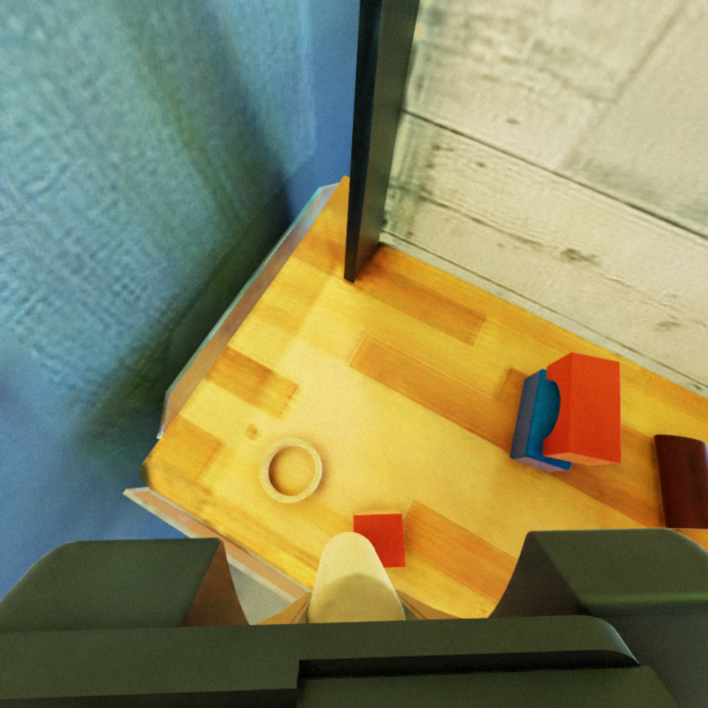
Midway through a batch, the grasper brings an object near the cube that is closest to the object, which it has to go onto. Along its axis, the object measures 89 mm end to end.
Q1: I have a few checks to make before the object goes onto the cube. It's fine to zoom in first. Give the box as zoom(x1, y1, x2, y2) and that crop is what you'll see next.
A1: zoom(240, 490, 430, 680)
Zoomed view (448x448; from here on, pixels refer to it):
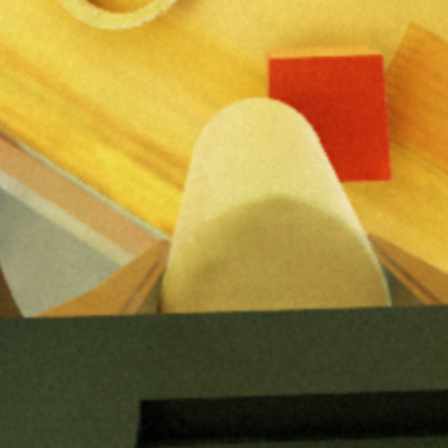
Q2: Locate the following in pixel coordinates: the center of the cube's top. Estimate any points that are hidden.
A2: (329, 118)
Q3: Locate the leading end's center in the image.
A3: (257, 170)
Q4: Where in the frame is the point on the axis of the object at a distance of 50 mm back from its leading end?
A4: (265, 237)
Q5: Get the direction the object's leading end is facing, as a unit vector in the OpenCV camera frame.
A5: [-0.04, 0.30, 0.95]
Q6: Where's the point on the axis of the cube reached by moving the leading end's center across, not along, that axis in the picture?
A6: (339, 135)
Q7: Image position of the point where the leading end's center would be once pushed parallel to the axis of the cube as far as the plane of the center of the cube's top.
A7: (256, 150)
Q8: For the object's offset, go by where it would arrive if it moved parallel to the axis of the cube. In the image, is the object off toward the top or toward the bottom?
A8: Bottom
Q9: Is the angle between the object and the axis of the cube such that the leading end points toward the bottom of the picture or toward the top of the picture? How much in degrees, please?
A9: Up, 1°
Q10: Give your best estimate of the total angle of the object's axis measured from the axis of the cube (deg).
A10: 1°
